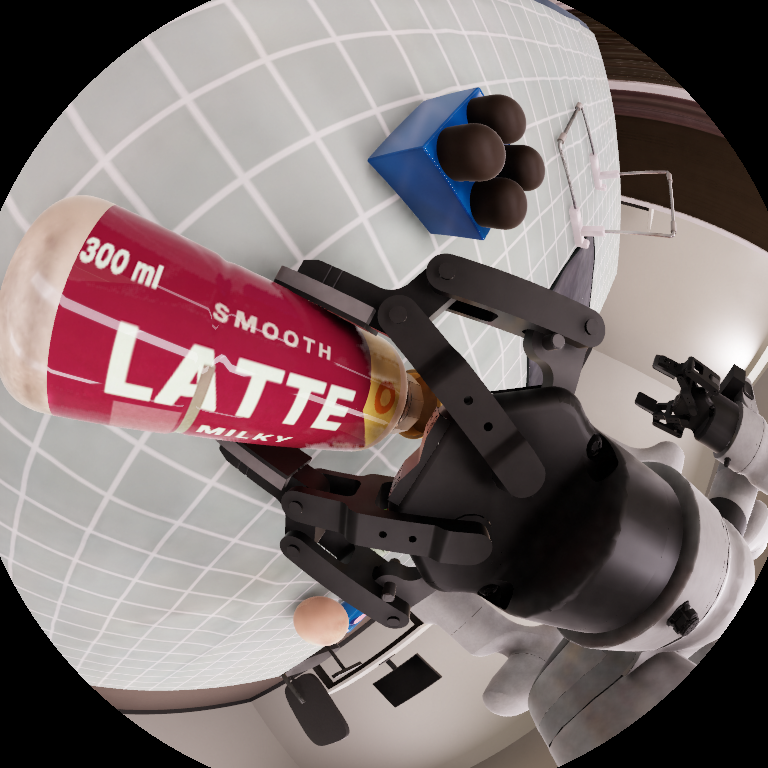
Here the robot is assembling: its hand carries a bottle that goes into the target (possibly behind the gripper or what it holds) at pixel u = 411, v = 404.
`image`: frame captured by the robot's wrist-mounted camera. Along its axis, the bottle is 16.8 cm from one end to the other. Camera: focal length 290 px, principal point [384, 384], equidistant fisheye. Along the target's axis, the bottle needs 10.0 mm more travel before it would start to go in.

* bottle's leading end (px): [395, 402]
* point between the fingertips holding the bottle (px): [258, 357]
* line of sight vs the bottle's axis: 33°
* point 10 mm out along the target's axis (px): [399, 404]
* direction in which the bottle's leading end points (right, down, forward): [0.56, 0.20, 0.80]
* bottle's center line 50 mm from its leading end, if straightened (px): [319, 401]
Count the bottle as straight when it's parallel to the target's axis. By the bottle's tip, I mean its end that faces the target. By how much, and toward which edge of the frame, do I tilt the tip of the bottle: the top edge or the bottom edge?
8° toward the top edge
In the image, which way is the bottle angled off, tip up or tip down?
Tip down
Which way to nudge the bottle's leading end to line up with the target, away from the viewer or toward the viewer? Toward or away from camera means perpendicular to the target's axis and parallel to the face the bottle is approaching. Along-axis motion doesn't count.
toward
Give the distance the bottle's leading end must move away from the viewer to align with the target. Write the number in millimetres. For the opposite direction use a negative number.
-3.0
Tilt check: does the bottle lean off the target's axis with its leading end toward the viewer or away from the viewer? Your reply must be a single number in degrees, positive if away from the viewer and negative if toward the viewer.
11
